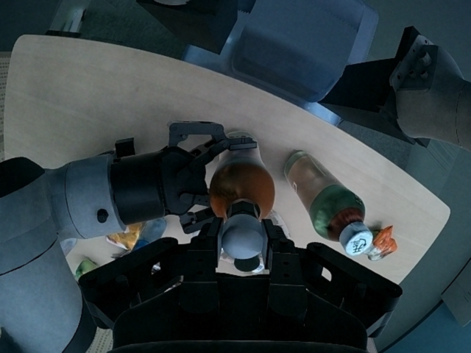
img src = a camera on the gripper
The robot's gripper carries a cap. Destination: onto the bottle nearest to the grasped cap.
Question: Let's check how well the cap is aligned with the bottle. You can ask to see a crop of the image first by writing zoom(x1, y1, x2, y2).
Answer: zoom(180, 180, 280, 280)
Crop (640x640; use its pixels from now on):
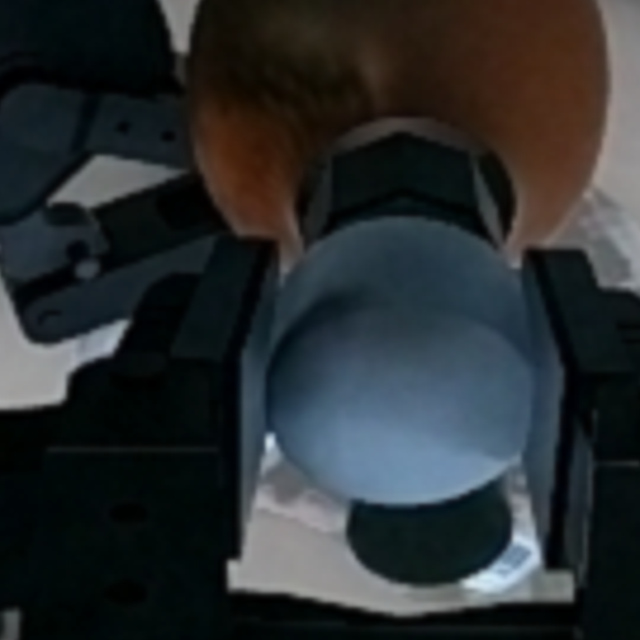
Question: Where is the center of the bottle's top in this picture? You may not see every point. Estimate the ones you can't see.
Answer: (405, 273)
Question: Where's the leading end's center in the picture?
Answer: (402, 318)
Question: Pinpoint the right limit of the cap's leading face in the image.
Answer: (529, 312)
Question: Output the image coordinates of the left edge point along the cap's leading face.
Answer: (275, 321)
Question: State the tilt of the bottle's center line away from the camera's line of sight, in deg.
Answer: 35
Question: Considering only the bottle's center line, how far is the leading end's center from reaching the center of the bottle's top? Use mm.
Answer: 5.2 mm
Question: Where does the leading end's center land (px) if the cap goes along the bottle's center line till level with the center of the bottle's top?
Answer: (400, 292)
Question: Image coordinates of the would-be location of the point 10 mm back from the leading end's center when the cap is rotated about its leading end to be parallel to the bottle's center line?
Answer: (404, 371)
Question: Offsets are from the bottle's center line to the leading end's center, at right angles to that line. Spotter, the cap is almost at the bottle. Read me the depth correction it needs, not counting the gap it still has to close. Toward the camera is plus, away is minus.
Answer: +2.9 mm
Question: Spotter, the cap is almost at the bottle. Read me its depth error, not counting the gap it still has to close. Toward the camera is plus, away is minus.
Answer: -2.9 mm
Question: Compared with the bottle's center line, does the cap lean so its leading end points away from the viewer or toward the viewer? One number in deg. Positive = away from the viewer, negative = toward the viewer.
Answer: 0
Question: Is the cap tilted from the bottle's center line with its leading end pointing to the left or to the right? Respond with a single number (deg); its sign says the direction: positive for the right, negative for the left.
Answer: 2
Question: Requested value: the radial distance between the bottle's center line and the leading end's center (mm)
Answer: 2.9
